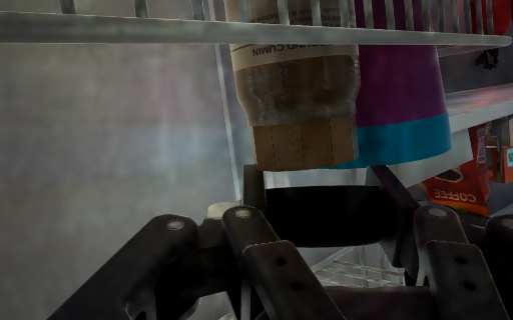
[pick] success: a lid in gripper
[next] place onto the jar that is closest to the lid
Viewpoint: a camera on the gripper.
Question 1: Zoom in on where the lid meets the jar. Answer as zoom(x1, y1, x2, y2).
zoom(190, 80, 400, 290)
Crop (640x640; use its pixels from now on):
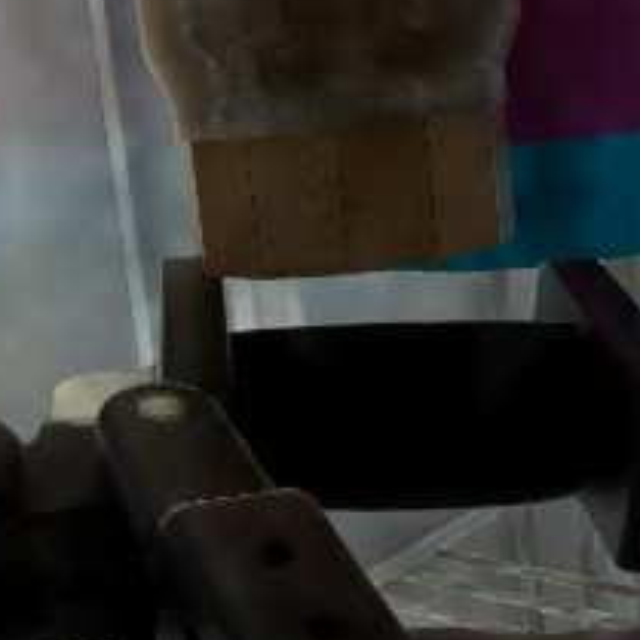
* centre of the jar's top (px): (355, 250)
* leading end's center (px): (389, 331)
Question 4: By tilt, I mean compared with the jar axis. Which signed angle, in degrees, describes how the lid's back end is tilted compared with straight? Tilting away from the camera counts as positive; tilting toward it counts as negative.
-15°
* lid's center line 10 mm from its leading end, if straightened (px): (398, 411)
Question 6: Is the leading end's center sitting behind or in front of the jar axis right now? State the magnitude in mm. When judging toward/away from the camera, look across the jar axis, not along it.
Unclear from this view: somewhere between 4 mm in front and 7 mm behind. I'd look again from closer, or from another side.
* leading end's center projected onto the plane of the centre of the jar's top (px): (380, 248)
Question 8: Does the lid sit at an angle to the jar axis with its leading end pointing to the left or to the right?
right
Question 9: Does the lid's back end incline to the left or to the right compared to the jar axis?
left
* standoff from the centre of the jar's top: 10 mm
